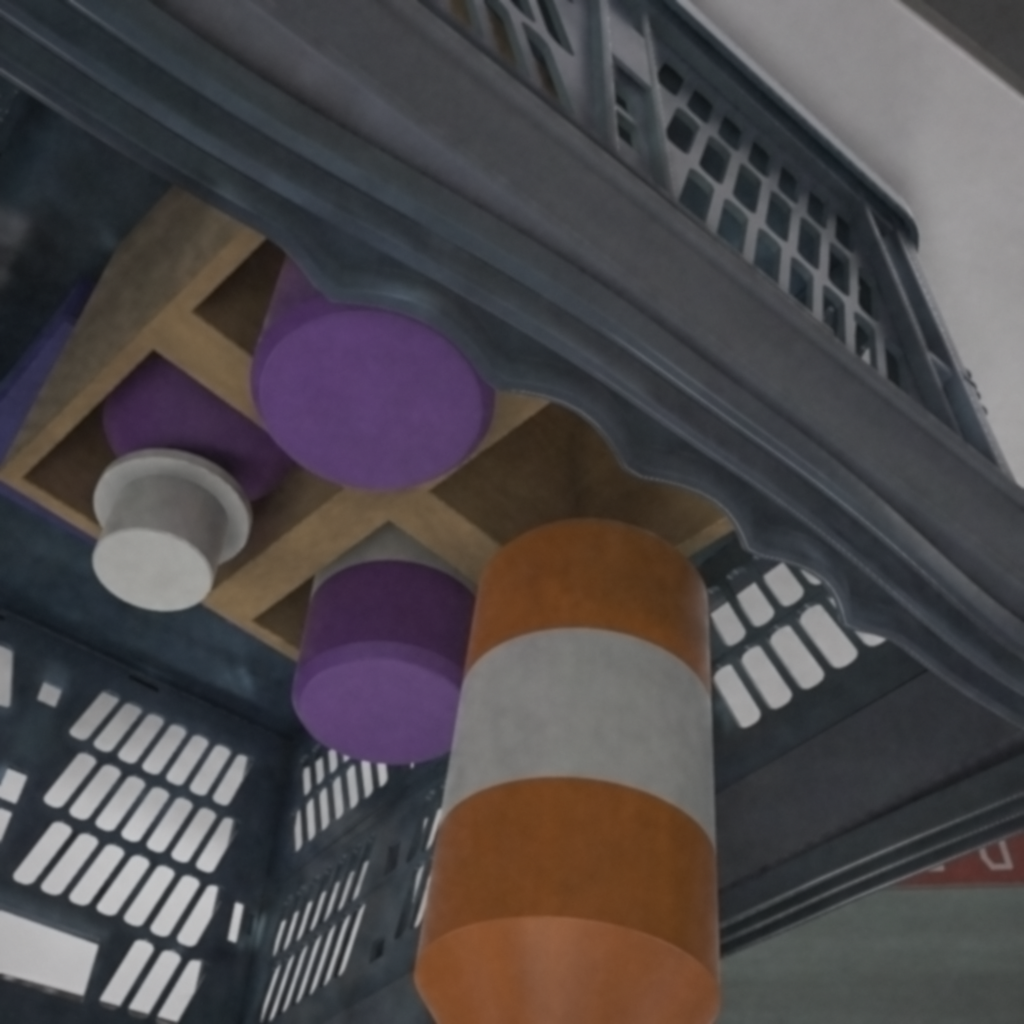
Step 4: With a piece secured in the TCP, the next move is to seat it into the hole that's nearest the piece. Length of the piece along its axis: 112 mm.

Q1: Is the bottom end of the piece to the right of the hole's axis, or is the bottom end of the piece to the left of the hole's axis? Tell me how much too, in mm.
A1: Left, 0.2 mm
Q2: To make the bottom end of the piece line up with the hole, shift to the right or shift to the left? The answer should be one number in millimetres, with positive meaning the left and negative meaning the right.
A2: -0.2
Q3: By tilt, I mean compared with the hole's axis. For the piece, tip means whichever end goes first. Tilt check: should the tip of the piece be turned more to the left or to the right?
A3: left
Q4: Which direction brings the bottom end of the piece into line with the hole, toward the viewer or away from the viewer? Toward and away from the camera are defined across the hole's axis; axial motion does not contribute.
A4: Away
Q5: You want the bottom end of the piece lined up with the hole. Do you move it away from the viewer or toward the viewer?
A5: Away
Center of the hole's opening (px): (590, 495)
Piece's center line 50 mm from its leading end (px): (575, 844)
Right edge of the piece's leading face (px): (701, 595)
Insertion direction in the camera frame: [0.03, -0.67, 0.74]
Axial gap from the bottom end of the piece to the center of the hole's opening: 33.4 mm
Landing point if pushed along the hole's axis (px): (588, 469)
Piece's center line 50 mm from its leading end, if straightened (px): (600, 843)
